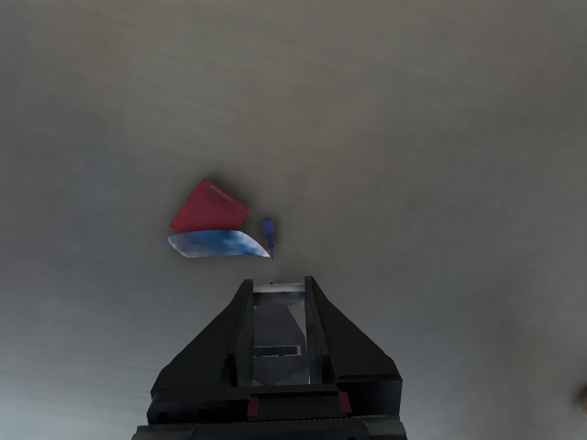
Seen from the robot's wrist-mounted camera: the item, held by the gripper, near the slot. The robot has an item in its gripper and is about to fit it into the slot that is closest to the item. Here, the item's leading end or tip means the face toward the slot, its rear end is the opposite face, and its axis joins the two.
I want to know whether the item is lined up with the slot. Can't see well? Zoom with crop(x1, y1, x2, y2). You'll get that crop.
crop(230, 260, 340, 370)
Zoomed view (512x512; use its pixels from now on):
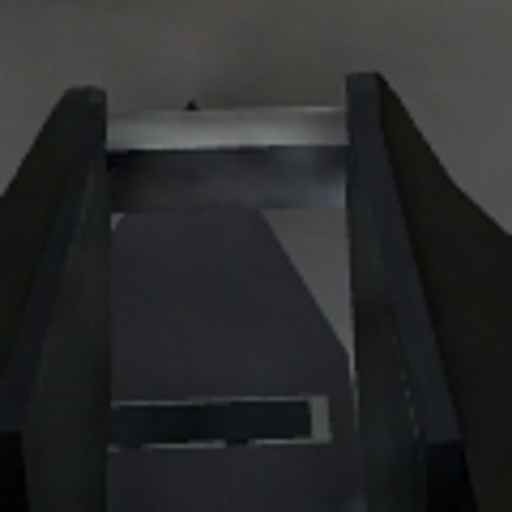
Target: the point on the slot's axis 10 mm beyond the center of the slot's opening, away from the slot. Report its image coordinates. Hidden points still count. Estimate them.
(189, 361)
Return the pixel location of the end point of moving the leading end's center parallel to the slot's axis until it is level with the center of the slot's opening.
(235, 395)
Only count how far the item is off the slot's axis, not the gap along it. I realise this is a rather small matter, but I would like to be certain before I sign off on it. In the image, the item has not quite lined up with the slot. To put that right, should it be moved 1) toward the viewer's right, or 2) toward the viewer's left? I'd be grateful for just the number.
2
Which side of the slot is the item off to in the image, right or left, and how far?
Right, 5.8 mm
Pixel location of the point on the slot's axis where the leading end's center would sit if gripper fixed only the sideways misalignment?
(186, 215)
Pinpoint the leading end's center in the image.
(234, 191)
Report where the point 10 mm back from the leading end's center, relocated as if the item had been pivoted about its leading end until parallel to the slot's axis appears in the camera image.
(233, 121)
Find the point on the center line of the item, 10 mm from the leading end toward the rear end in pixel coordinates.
(232, 134)
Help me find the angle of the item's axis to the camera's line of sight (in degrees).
41°
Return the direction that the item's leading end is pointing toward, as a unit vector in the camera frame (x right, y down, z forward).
[-0.01, 0.82, 0.57]
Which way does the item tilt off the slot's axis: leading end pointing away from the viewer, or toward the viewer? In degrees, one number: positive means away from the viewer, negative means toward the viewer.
+14
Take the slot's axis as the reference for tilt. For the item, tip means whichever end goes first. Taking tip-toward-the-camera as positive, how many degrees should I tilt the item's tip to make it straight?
14 degrees
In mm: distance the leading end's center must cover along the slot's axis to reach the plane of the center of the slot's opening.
32.0 mm
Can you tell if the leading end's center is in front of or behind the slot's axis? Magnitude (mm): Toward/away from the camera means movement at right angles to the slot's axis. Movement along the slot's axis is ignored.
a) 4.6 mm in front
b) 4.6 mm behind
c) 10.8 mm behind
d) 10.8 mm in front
b
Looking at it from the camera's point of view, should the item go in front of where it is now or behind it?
front
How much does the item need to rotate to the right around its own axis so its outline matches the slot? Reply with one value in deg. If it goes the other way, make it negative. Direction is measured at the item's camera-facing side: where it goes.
+1
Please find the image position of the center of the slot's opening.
(190, 423)
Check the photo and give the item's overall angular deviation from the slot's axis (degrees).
14°
